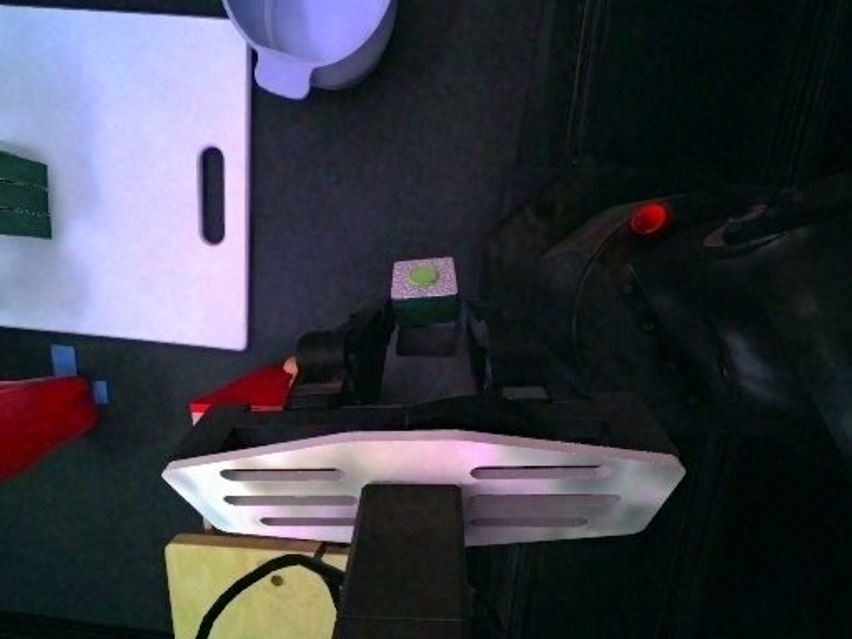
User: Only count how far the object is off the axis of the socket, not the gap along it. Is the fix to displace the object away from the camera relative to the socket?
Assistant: Yes
